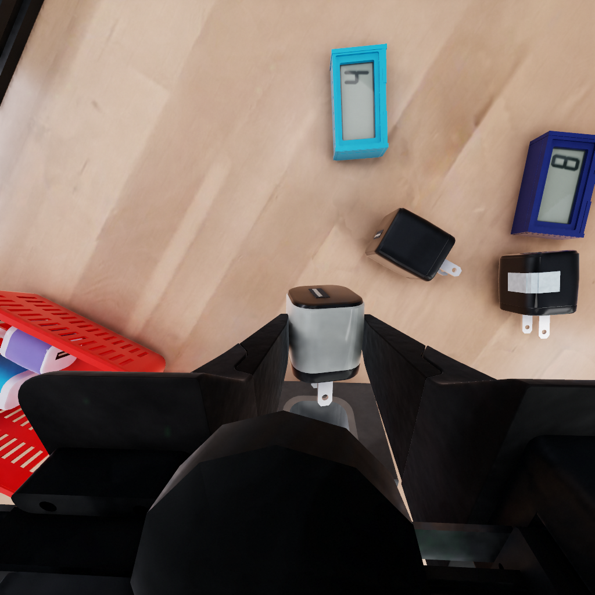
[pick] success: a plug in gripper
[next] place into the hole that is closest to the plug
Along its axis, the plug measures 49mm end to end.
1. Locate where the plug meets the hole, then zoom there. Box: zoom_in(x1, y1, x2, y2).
zoom_in(190, 320, 460, 590)
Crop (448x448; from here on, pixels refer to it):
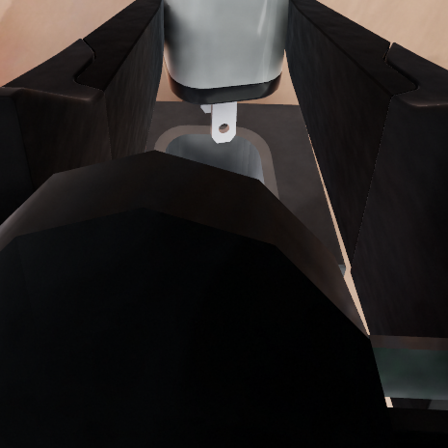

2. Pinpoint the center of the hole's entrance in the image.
(212, 176)

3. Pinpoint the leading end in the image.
(216, 124)

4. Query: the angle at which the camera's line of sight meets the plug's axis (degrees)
53°

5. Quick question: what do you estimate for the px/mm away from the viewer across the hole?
2.8

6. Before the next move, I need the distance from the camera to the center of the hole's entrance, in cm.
15.3 cm

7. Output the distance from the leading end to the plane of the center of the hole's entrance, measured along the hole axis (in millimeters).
28.4 mm

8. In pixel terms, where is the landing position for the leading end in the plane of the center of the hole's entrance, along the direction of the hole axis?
(213, 192)

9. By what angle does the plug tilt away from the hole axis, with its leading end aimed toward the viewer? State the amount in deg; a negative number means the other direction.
+10

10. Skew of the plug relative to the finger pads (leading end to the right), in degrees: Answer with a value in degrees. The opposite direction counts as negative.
0

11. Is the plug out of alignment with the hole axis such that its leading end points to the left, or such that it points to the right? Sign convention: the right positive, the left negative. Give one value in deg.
+1

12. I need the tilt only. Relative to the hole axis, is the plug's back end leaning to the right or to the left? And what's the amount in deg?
Left, 1°

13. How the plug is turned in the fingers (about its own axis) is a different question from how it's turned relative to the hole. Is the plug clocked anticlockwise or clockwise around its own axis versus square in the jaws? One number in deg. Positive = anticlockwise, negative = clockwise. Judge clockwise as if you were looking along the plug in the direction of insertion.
+13

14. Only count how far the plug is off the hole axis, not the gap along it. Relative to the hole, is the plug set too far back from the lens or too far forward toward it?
Too far forward toward the lens, 5.5 mm.

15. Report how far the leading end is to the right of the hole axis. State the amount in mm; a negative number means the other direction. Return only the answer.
+0.4
